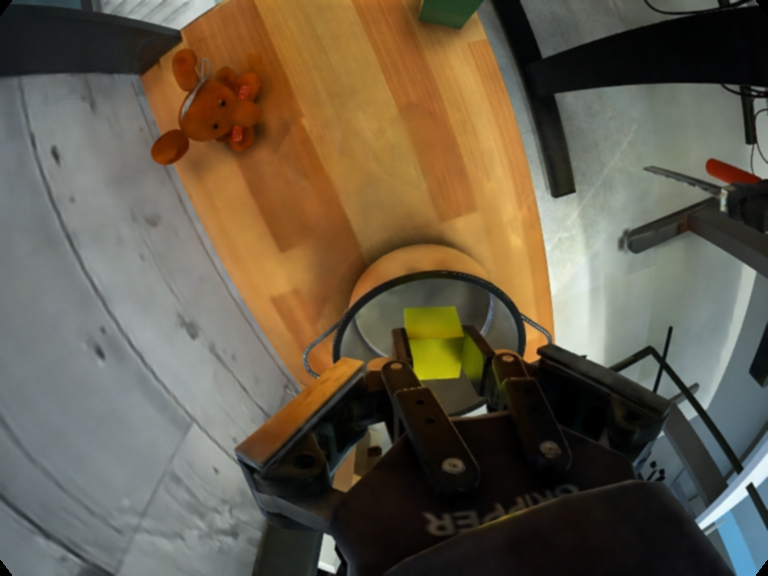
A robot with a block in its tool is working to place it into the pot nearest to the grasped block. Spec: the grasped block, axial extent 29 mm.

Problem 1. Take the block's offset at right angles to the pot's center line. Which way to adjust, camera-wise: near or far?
Far.
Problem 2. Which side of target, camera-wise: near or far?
Near.
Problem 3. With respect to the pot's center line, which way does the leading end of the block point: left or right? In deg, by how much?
0 degrees
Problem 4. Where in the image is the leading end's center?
[429, 327]
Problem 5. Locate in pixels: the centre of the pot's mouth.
[431, 361]
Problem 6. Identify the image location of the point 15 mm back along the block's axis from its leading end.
[431, 343]
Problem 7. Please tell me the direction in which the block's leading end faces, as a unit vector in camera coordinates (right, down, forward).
[0.02, -0.48, 0.88]
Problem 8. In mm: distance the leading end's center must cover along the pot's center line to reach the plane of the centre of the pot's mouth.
2.9 mm
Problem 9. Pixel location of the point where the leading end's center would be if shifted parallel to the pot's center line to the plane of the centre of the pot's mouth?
[428, 324]
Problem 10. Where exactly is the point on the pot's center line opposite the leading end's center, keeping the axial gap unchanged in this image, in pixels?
[432, 364]
